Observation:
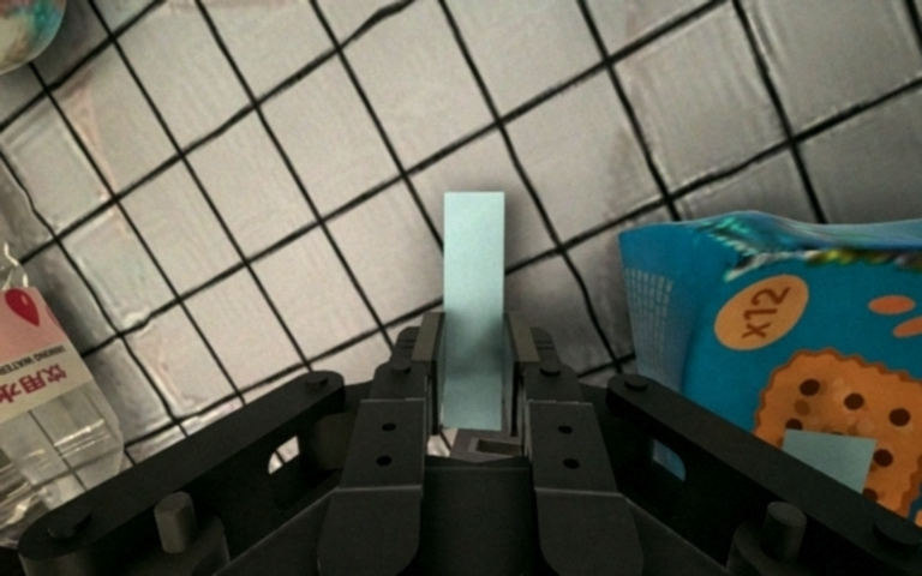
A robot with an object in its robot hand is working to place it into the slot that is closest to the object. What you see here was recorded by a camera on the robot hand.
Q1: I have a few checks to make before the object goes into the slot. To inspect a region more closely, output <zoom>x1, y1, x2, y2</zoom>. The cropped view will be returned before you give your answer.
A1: <zoom>320, 170, 690, 540</zoom>
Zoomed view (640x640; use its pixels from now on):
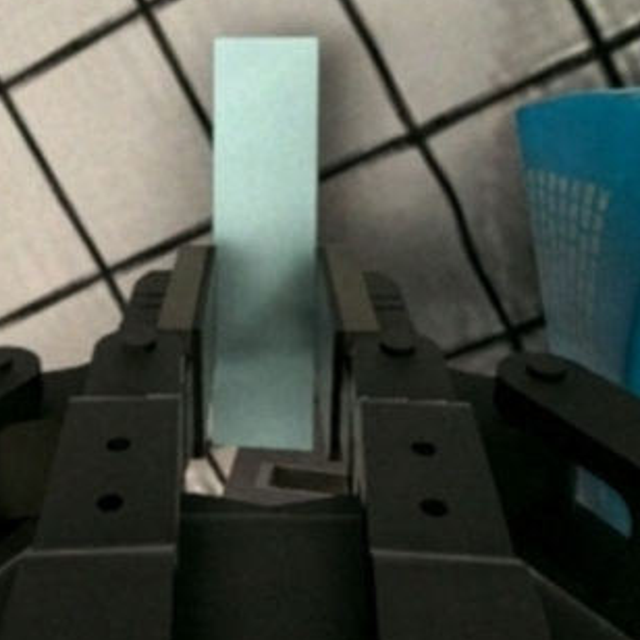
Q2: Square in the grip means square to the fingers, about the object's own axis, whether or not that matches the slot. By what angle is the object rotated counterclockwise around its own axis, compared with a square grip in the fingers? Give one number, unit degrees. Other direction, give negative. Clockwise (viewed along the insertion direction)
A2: -7
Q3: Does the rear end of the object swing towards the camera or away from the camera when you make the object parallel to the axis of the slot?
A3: towards
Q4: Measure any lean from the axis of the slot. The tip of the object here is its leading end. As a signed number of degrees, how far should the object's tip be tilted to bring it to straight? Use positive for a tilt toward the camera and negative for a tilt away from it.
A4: -12°
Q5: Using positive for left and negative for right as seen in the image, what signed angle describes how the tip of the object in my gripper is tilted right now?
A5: -2°
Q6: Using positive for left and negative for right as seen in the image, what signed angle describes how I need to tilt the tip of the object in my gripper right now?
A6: 2°
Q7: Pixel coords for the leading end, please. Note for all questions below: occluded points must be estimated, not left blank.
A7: (262, 444)
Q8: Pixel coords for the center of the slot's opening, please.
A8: (329, 483)
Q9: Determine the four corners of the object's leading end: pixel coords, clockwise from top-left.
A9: (214, 438), (314, 444), (313, 450), (211, 444)
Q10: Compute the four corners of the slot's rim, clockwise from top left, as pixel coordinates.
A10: (272, 465), (390, 480), (389, 502), (266, 486)
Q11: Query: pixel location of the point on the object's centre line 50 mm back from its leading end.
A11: (265, 181)
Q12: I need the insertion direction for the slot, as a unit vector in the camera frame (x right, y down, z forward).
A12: [-0.02, 0.96, 0.28]
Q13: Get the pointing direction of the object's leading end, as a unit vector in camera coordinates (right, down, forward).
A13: [-0.01, 1.00, 0.08]
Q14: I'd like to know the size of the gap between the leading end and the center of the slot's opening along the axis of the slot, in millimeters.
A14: 8 mm
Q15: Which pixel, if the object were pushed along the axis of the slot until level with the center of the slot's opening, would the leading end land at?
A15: (261, 480)
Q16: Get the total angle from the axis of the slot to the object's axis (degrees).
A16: 12°
